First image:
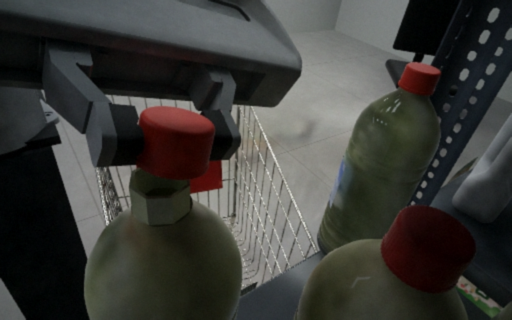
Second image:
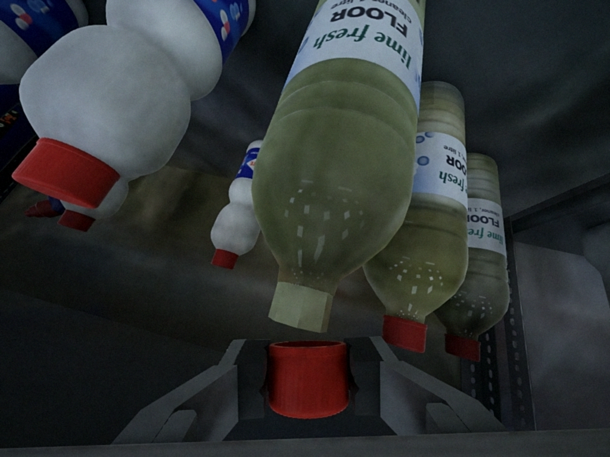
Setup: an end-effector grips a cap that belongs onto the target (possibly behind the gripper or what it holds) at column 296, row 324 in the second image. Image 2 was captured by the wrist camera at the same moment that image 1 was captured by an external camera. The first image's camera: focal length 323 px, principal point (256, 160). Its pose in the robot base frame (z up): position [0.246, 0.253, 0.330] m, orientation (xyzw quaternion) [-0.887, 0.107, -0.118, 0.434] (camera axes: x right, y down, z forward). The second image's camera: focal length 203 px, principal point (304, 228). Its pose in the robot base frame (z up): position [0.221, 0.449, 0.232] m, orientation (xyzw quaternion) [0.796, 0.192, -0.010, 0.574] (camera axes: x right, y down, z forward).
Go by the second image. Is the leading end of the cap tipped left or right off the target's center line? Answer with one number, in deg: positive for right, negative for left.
-15

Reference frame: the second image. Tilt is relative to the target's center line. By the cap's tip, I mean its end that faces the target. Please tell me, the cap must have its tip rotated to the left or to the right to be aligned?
To the right.

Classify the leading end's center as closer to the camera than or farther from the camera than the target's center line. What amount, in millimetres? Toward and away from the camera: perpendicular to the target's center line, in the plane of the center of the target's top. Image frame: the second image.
closer, 2 mm

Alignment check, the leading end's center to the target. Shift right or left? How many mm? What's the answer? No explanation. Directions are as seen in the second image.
left, 6 mm

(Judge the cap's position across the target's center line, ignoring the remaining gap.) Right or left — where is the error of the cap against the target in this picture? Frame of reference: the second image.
Right

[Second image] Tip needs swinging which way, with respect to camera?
Toward the camera.

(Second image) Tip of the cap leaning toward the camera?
No
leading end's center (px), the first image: (171, 160)
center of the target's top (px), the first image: (160, 178)
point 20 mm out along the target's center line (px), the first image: (156, 137)
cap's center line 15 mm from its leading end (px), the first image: (177, 127)
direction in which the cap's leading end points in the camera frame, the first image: [-0.28, 0.88, 0.39]
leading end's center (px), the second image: (307, 343)
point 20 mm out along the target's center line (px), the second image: (284, 379)
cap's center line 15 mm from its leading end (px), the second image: (308, 389)
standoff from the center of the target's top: 6 mm
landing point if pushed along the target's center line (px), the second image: (310, 328)
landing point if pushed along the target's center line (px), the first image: (171, 171)

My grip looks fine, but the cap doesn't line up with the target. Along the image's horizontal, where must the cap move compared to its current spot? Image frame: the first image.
To the left of it.

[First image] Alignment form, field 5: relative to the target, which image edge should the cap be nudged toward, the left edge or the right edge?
Left edge
